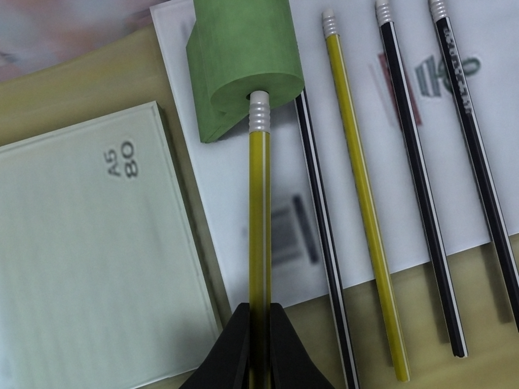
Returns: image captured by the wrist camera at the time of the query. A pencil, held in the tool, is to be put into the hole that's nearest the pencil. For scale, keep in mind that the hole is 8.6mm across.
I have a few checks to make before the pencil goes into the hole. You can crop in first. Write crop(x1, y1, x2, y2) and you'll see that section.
crop(200, 60, 310, 170)
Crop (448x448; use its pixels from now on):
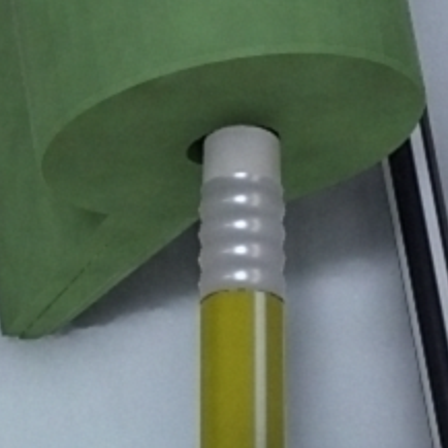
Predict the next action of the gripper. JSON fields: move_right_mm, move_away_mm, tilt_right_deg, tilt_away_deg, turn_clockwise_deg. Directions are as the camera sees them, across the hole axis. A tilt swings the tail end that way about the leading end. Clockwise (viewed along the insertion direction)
{"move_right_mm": -0.9, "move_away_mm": 4.2, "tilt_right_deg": 9, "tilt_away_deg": 4, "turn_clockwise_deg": 0}
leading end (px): (241, 137)
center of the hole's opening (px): (233, 146)
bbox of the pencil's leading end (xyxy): [203, 119, 279, 154]
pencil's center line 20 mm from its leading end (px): (242, 357)
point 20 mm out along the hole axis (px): (271, 359)
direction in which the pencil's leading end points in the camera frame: [0.00, -0.99, 0.17]
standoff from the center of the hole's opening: 1.1 mm
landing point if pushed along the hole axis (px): (239, 125)
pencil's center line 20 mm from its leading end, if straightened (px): (281, 357)
